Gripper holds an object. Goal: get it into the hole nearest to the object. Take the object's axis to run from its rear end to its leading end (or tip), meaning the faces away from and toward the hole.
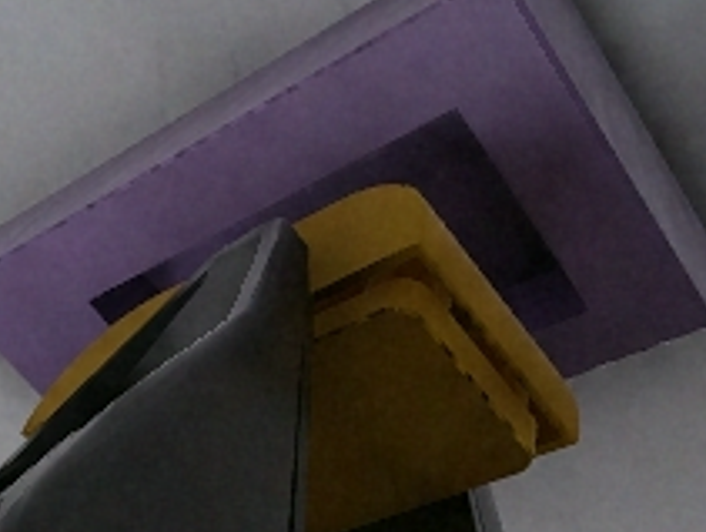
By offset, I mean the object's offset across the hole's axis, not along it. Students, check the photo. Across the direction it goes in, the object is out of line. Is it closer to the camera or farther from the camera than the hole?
Closer
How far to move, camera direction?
2 mm away from the camera.
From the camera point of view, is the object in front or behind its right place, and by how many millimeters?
In front, 2 mm
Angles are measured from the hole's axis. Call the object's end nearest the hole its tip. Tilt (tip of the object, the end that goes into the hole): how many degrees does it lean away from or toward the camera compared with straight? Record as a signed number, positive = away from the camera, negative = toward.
-3°
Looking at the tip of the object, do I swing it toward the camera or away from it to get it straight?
Away
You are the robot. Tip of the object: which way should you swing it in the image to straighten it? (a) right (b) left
a
